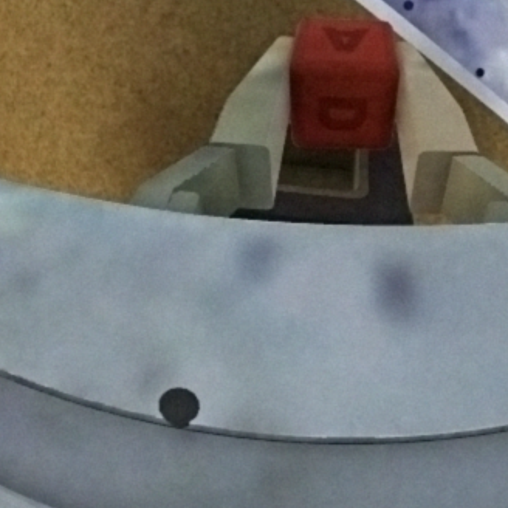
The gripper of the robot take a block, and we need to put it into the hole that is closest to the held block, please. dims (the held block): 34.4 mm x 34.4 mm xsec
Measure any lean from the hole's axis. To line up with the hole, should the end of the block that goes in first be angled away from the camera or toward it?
toward
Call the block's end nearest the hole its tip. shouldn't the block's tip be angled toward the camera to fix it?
yes
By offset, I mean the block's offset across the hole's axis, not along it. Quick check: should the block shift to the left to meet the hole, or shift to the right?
It should shift to the left.
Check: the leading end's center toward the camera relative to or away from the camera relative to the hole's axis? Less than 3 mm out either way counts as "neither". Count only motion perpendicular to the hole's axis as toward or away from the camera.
away
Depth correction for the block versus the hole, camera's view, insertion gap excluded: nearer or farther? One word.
nearer
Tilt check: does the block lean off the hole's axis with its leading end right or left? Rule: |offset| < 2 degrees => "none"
right
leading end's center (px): (342, 120)
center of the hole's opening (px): (305, 153)
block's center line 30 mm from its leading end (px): (344, 51)
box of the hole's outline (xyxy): [240, 120, 359, 192]
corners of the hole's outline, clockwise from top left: (262, 120), (359, 130), (358, 192), (240, 179)
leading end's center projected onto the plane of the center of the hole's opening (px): (339, 147)
